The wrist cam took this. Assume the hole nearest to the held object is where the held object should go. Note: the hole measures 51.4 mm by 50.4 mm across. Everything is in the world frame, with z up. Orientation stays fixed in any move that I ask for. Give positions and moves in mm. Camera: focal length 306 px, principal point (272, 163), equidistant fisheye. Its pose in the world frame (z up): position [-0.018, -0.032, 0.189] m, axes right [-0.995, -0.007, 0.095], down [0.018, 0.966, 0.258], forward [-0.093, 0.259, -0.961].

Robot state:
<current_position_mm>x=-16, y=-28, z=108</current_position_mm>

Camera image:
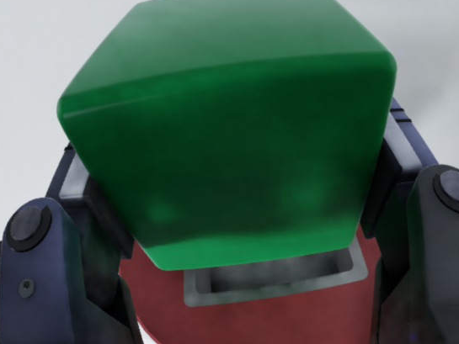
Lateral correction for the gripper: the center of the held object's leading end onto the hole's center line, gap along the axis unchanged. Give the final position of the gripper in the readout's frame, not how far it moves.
x=-20, y=-30, z=105

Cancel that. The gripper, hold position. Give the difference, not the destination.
x=0, y=0, z=0
